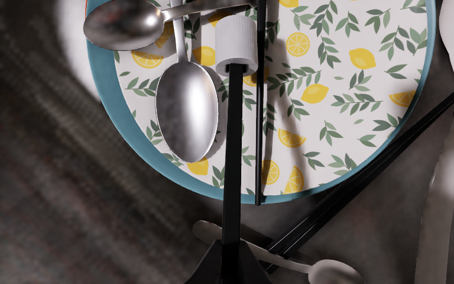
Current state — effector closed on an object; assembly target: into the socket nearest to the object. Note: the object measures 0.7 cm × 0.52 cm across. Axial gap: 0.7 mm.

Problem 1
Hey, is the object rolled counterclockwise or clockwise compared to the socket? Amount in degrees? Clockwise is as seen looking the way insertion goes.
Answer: Unclear from this view: somewhere between 14° clockwise and 22° counterclockwise. A closer look or another angle would help.
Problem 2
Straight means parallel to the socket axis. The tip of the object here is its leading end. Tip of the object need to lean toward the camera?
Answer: Yes
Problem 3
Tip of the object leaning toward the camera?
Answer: No
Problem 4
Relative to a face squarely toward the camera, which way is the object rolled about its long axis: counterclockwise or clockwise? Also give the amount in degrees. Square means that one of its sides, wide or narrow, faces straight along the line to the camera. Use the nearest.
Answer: Hard to tell from this view: somewhere between 24° clockwise and 11° counterclockwise. A closer look or another angle would help.
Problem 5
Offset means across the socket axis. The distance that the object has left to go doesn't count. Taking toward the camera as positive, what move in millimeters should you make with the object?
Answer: -4 mm
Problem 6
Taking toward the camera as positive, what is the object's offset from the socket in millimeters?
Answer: 4 mm
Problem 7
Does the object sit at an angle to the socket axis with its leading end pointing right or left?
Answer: Right
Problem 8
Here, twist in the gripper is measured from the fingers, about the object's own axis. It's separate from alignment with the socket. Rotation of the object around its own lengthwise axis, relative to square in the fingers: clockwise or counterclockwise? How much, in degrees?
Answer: Unclear from this view: probably between 21° clockwise and 15° counterclockwise. I'd look again from closer, or from another side.
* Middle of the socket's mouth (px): [236, 68]
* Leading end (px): [236, 66]
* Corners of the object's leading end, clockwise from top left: [229, 62], [243, 63], [242, 69], [229, 68]
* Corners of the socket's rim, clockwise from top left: [226, 64], [248, 64], [246, 72], [225, 72]
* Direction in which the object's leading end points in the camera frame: [0.04, -0.90, 0.43]
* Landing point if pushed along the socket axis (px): [236, 64]
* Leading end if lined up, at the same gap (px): [236, 69]
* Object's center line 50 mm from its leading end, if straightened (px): [238, 160]
